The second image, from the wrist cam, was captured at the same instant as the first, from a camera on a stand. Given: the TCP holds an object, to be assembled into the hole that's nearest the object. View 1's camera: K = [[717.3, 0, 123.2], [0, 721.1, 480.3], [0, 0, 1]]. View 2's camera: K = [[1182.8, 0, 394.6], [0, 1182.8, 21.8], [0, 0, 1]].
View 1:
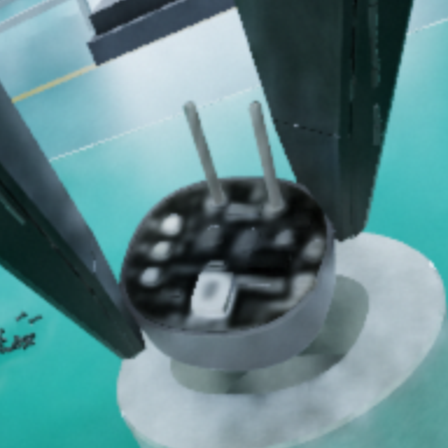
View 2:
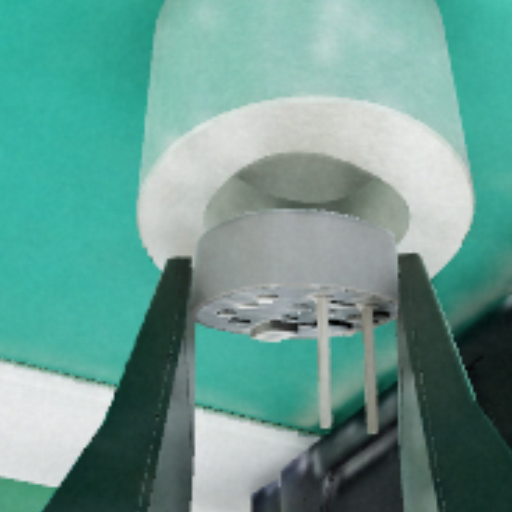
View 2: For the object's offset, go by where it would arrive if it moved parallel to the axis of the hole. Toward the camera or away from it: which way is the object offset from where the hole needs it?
Toward

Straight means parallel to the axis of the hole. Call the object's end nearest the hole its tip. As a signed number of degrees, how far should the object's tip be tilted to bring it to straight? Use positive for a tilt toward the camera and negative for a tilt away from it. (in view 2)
-21°

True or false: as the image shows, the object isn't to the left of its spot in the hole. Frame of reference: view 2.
False
